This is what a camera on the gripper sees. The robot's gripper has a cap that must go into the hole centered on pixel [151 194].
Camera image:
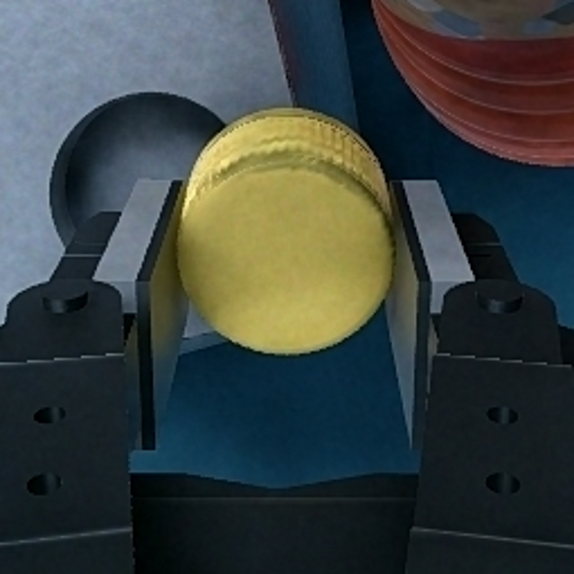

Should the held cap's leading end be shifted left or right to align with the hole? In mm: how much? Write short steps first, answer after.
Leading end at [287, 204], hole at [151, 194]
Gap along the axis ≈ 11.5 mm
Pushed straight in, it lands at [288, 196]
Its miss has a component of 136.6 px right
Scale that way ≈ 6.15 px/mm
Offset = 136.6 / 6.15 = 22.2 mm
=> left, 22.2 mm
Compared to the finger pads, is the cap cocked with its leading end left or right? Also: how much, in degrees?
0°
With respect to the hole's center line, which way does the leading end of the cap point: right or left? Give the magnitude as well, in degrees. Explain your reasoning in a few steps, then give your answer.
Leading end at [287, 204]
20 mm back along its center line: [286, 259]
If it were straight, that would be at [285, 221]
The difference has a component of 0.7 px right
At about 7.46 px/mm, that's 0.7 / 7.46 = 0.1 mm
Its back end leans asin(0.1 / 20) = 0° that way
=> 0°
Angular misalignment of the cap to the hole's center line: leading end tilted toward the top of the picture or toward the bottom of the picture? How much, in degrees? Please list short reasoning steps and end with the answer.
Leading end at [287, 204]
20 mm back along its center line: [286, 259]
If it were straight, that would be at [285, 221]
The difference has a component of 38.9 px toward the bottom of the picture
At about 7.43 px/mm, that's 38.9 / 7.43 = 5.2 mm
Its back end leans asin(5.2 / 20) = 15° that way, so its leading end points toward the top of the picture
=> up, 15°
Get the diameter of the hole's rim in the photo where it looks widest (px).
205 px
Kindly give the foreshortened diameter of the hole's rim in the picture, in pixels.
202 px
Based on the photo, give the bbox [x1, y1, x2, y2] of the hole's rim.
[49, 92, 253, 295]
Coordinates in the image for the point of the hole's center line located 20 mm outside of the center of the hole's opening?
[132, 208]
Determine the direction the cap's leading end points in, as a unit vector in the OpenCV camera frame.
[-0.01, -0.29, 0.96]
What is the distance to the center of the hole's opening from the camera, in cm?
17.8 cm
